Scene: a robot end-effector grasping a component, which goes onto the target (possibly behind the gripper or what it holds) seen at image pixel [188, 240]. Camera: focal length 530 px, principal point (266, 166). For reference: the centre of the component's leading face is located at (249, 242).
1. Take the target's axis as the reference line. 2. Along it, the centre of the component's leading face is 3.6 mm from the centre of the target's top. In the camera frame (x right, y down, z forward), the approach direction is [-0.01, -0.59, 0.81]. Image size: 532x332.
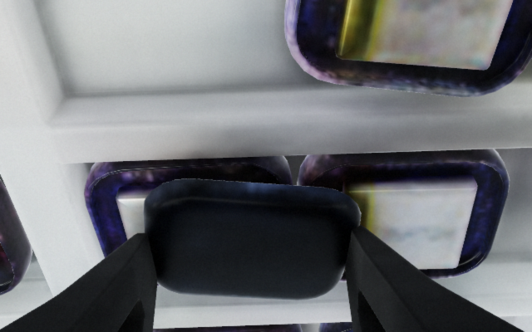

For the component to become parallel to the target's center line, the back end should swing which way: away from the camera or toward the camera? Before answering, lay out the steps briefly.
Leading end at (249, 242)
10 mm back along its center line: (249, 280)
If it were straight, that would be at (248, 276)
The difference has a component of 4.1 px away from the camera
At about 3.27 px/mm, that's 4.1 / 3.27 = 1.3 mm
Its back end leans asin(1.3 / 10) = 7° that way, so its leading end points toward the camera
Final answer: Toward
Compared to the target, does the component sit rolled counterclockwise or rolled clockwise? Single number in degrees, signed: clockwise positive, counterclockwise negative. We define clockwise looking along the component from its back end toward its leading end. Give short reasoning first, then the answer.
Across its leading end, its midline runs from (145, 236) to (350, 248)
Matched to the target, that would run from (147, 247) to (353, 238)
So it's rolled about 9° clockwise
Final answer: +9
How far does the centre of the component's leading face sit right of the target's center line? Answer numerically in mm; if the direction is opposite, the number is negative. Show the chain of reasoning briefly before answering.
Leading end at (249, 242), target at (188, 240)
Gap along the axis ≈ 3.6 mm
Pushed straight on, it lands at (249, 231)
Its miss has a component of 60.5 px right
Scale that way ≈ 4.34 px/mm
Offset = 60.5 / 4.34 = 13.9 mm
Final answer: +13.9
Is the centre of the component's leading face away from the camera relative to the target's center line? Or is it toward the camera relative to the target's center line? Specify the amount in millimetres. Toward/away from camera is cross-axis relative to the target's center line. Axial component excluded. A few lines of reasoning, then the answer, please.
Leading end at (249, 242), target at (188, 240)
Gap along the axis ≈ 3.6 mm
Pushed straight on, it lands at (249, 231)
Its miss has a component of 13.2 px toward the camera
Scale that way ≈ 3.15 px/mm
Offset = 13.2 / 3.15 = 4.2 mm
Final answer: Toward, 4.2 mm
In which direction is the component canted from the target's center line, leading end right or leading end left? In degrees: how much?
Left, 1 degree
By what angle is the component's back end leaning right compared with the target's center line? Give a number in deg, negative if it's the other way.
+1
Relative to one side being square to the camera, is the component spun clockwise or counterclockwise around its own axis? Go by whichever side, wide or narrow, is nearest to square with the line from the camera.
Clockwise
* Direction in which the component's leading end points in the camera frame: [-0.01, -0.69, 0.73]
